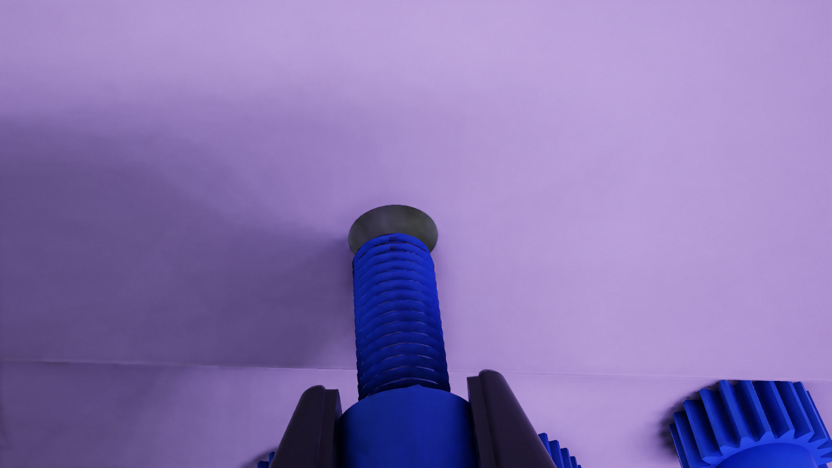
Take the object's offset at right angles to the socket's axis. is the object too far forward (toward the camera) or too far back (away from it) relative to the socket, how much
too far back, 1.9 mm
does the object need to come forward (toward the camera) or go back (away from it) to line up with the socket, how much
forward, 1.9 mm
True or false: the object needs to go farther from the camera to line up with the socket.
False
